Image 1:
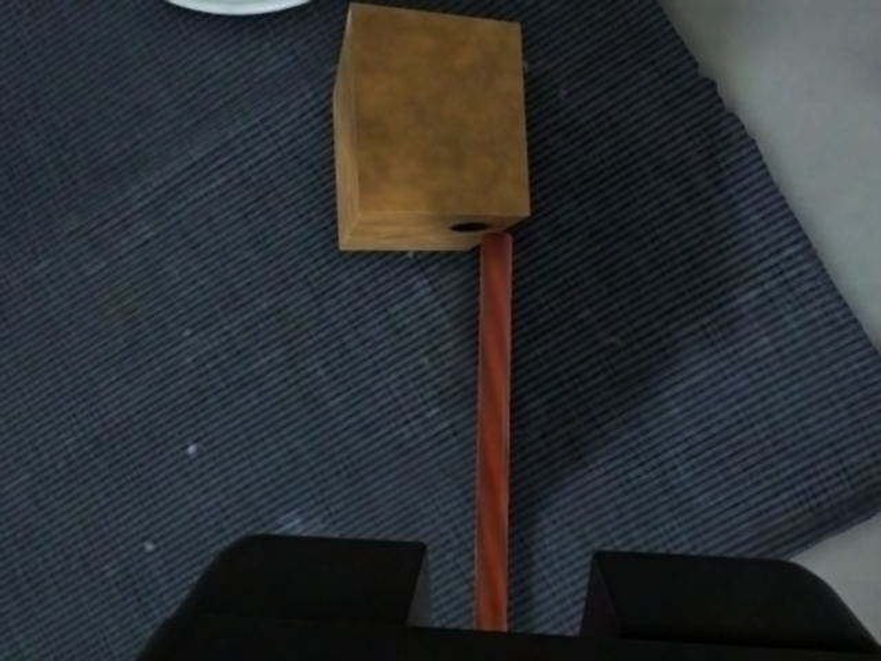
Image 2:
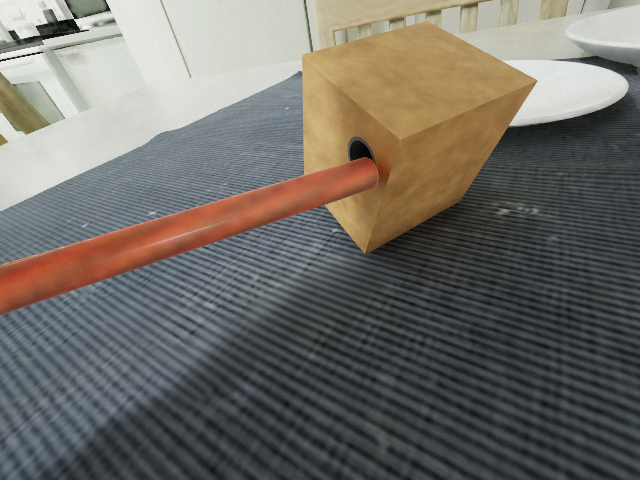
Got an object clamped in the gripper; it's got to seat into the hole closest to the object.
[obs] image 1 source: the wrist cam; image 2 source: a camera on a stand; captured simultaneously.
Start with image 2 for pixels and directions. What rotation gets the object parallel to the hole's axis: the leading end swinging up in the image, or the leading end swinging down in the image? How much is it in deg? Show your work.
Leading end at (369, 172)
50 mm back along its center line: (165, 237)
If it were straight, that would be at (176, 261)
The difference has a component of 25.9 px up in the image
At about 4.98 px/mm, that's 25.9 / 4.98 = 5.2 mm
Its rear end leans asin(5.2 / 50) = 6° that way, so its leading end points down in the image
Final answer: 6 degrees up
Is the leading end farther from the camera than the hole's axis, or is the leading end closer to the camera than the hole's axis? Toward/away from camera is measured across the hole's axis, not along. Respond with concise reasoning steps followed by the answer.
Image 2: leading end at (369, 172), hole at (361, 159)
Image 1: leading end at (496, 236), hole at (470, 227)
Let g be the gap along the axis, d the offset away from image 2's camera, and s the offset downward in image 2
s ≈ 4.1 mm
In image 2 it looks -0.8 mm out along the axis: 0.85 g + 0.53 d - 0.01 s = -0.8
In image 1 it looks 6.9 mm across the axis (right is positive): -0.85 d + 0.53 s = 6.9
Solving: g = 2.6 mm, d = -5.6 mm
Final answer: closer
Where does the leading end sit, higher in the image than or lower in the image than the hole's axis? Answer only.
lower
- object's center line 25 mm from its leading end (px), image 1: (495, 327)
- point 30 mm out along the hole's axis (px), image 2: (263, 202)
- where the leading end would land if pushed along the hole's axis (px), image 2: (377, 169)
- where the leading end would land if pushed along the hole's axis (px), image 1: (496, 226)
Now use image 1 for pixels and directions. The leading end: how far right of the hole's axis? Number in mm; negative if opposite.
6.9
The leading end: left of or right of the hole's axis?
right
